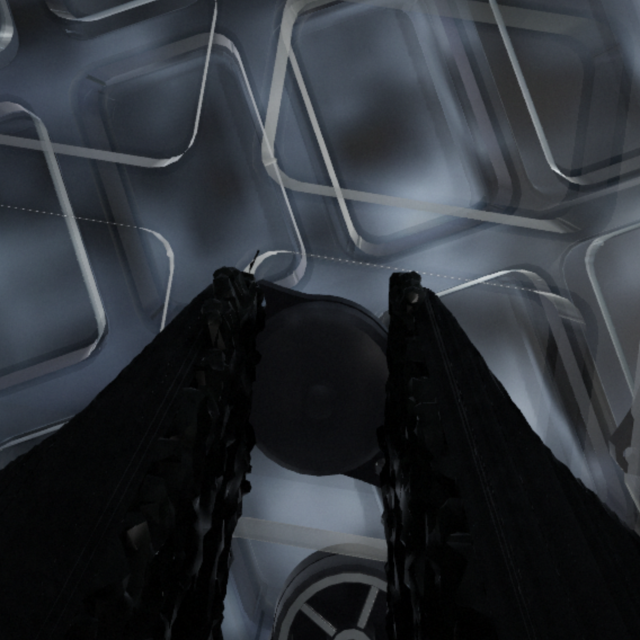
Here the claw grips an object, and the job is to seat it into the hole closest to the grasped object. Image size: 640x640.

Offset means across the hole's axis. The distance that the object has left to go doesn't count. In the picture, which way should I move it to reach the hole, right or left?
right
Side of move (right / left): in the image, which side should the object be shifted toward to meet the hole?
Right
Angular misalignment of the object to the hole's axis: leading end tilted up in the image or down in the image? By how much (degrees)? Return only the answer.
Up, 3°
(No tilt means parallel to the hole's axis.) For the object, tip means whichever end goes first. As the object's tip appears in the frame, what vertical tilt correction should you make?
Tip tilted down
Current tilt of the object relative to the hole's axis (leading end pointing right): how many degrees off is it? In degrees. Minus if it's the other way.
1
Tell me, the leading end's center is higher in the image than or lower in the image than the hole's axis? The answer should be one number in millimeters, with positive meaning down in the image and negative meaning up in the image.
-1.1
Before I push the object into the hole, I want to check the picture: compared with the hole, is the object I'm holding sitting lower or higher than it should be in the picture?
higher
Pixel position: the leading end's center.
(320, 378)
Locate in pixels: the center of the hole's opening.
(402, 385)
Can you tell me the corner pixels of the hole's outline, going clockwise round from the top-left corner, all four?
(242, 242), (597, 298), (567, 531), (205, 472)
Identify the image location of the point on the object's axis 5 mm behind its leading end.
(319, 391)
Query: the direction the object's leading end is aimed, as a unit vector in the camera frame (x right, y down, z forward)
[0.02, 0.03, 1.00]
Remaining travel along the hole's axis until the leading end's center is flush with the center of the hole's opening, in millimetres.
Unclear when looking along the axis: roughly 0 to 6 mm. A look from the side would settle it.
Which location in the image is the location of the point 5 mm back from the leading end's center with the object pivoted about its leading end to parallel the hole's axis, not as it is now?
(320, 389)
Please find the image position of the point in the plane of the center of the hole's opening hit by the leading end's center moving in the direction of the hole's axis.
(320, 375)
